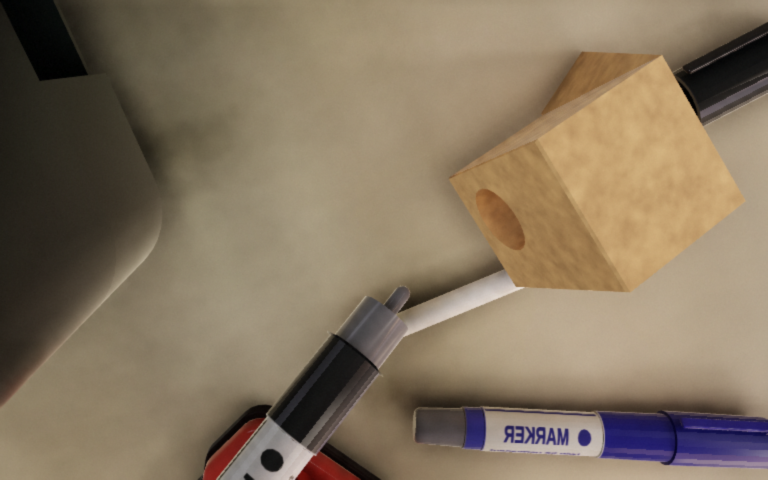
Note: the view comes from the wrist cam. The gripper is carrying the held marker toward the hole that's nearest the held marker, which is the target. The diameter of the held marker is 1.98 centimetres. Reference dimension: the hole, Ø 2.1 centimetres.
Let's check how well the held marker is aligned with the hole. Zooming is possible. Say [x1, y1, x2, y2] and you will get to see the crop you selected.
[210, 30, 640, 460]
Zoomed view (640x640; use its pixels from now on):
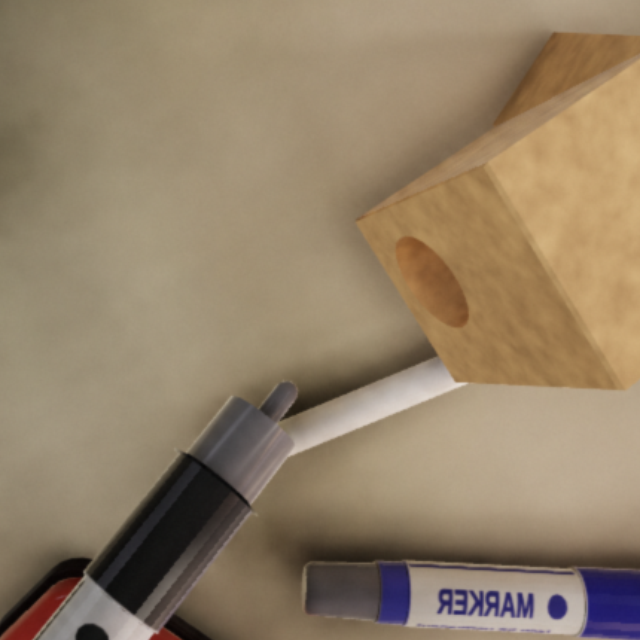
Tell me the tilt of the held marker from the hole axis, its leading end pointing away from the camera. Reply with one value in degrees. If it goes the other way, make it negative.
0.6
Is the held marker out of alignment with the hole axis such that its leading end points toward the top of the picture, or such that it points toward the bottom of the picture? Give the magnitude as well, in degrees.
16.1° up
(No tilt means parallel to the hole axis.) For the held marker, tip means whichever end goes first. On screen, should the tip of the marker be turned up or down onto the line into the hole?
down
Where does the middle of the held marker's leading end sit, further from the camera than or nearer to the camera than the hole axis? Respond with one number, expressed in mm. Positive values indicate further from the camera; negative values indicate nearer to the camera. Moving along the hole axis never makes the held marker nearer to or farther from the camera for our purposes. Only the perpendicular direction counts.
6.7
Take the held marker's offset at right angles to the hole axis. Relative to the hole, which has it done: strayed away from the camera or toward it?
away
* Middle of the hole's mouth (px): (430, 282)
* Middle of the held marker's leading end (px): (293, 383)
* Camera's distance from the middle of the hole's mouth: 17.9 cm
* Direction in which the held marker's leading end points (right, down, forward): [0.61, -0.75, 0.26]
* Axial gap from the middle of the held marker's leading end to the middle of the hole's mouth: 32.3 mm
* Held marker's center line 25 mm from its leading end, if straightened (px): (186, 458)
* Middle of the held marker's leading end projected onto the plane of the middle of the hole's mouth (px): (421, 292)
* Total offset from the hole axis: 6.7 mm
